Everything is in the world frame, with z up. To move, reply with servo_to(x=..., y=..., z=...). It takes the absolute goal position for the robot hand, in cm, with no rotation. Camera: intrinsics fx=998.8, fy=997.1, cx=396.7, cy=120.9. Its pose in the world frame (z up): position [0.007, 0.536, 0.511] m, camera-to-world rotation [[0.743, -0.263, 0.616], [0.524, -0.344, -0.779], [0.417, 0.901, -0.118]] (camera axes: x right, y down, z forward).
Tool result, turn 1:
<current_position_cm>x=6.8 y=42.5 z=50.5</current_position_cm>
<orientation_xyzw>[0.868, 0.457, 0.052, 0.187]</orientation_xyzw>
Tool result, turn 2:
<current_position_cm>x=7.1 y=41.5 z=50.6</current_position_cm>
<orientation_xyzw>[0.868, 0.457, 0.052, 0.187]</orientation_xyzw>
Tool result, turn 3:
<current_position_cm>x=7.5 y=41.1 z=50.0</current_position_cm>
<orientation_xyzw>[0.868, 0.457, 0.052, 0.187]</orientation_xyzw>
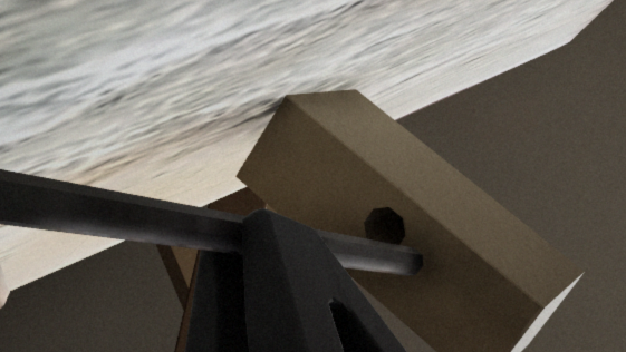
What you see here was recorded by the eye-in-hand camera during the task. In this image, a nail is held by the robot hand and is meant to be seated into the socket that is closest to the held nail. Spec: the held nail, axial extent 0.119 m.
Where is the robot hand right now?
x=7.5 y=41.1 z=50.0
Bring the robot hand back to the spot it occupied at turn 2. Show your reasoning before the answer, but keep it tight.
Now at x=7.5 y=41.1 z=50.0
Move by x=-0.4 y=0.4 z=0.6
x: 7.5 - 0.4 = 7.1
y: 41.1 + 0.4 = 41.5
z: 50.0 + 0.6 = 50.6
So: servo_to(x=7.1, y=41.5, z=50.6)
